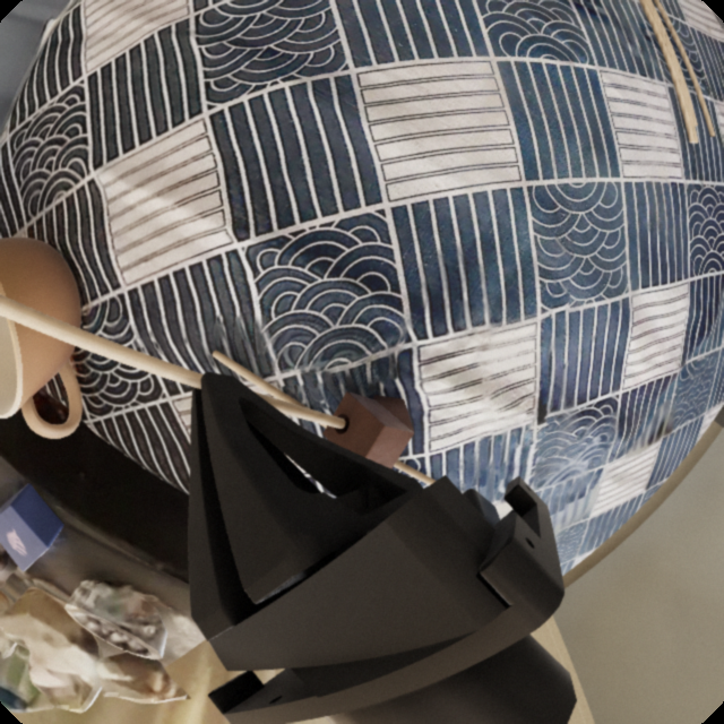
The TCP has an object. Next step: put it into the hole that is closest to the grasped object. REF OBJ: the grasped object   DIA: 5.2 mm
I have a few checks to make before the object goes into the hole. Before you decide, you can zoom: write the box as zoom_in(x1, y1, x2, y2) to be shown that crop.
zoom_in(270, 370, 390, 490)
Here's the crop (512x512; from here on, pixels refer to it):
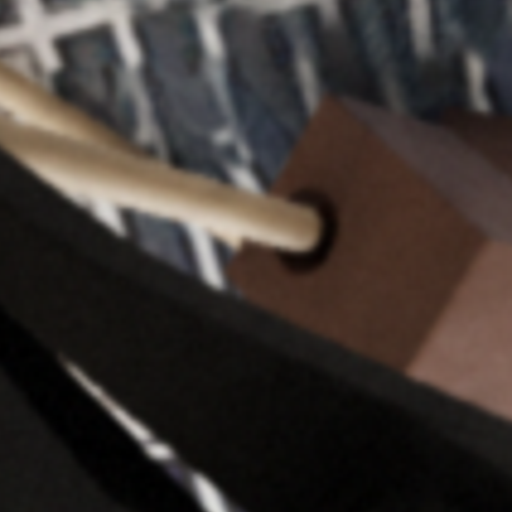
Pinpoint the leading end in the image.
[306, 230]
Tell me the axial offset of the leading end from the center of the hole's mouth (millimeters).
2 mm
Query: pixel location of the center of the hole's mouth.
[305, 230]
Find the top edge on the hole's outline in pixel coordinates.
[315, 186]
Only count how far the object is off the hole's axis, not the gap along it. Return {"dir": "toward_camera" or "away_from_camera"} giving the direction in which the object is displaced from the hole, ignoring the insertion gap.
{"dir": "toward_camera"}
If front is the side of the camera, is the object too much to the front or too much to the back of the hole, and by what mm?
Too much to the front, 3 mm.
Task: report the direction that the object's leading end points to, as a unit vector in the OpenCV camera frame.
[0.58, 0.31, 0.75]
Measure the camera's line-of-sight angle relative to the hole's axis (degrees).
48 degrees
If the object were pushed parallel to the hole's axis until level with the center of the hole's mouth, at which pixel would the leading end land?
[321, 233]
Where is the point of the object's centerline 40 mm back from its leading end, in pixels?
[48, 157]
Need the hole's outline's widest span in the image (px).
90 px
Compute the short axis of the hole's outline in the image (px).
60 px
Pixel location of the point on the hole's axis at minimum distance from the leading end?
[290, 227]
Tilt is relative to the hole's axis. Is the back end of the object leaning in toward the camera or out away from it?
toward
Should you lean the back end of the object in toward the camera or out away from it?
away
